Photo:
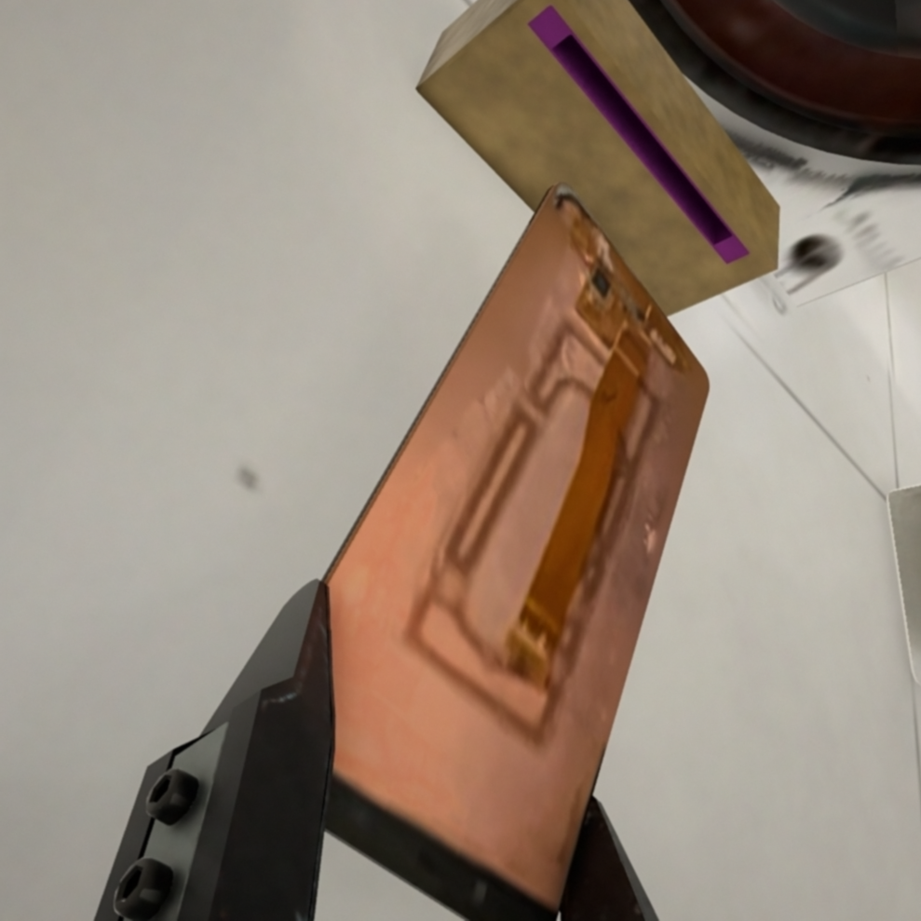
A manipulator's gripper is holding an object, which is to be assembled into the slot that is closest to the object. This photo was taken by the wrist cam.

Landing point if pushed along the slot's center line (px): (654, 194)
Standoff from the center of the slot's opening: 38 mm
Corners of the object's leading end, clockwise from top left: (559, 185), (568, 180), (709, 374), (700, 377)
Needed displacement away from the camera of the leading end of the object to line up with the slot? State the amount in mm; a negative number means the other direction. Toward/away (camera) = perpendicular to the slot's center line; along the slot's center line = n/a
-15
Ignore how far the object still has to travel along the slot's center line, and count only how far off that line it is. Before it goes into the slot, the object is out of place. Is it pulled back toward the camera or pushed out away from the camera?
Pushed out
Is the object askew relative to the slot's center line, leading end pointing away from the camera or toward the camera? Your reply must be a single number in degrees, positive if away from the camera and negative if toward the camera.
+5
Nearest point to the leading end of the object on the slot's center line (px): (632, 241)
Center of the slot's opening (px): (649, 149)
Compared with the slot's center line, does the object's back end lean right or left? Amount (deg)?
8° left
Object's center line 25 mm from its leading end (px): (613, 348)
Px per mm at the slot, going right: 3.7
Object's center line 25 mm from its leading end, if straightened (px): (627, 357)
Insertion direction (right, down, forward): [0.23, -0.81, 0.54]
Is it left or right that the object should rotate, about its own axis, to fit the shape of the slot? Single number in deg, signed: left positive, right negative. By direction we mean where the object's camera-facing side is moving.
+1
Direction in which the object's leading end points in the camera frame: [0.37, -0.73, 0.58]
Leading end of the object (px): (639, 286)
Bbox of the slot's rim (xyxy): [551, 33, 733, 245]
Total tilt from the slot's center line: 10°
